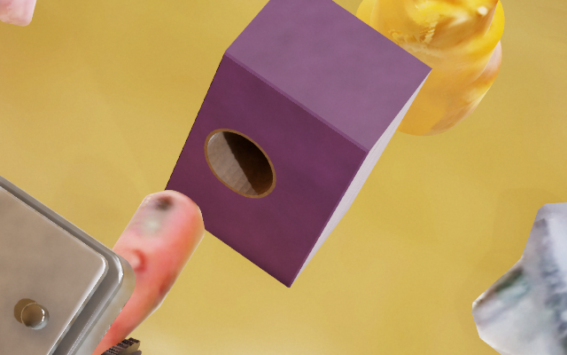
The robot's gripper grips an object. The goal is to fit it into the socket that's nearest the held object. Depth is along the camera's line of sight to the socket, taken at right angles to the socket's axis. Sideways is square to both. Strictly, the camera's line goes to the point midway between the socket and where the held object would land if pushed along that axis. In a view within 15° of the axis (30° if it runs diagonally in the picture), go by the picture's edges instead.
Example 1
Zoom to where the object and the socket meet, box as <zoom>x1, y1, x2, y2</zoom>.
<zoom>100, 100, 330, 330</zoom>
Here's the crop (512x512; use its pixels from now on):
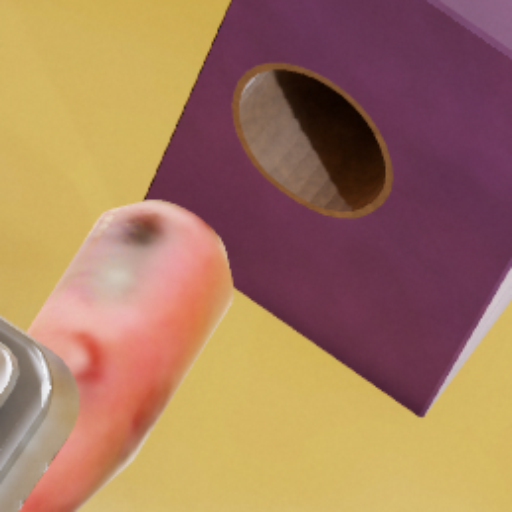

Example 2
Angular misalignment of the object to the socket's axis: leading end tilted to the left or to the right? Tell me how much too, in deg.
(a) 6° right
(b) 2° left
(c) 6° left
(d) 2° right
c

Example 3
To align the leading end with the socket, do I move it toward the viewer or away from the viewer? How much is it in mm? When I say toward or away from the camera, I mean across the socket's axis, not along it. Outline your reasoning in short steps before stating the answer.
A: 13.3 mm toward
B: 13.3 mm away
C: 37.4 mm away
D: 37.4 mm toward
Leading end at (182, 235), socket at (312, 141)
Gap along the axis ≈ 17.1 mm
Pushed straight in, it lands at (246, 158)
Its miss has a component of 54.9 px away from the viewer
Scale that way ≈ 4.14 px/mm
Offset = 54.9 / 4.14 = 13.3 mm
Answer: A

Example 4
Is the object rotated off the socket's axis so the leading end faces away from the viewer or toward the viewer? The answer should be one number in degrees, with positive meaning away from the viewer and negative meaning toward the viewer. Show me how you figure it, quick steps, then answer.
If it were straight, the object would be seen about 56° from end-on
It's seen about 63° from end-on
Its tail end leans 63 - 56 = 7° away from the viewer, so its leading end points toward the viewer
Answer: -7
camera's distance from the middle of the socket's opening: 57.9 cm
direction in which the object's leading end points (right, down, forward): [0.46, -0.74, 0.49]
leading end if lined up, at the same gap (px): (248, 220)
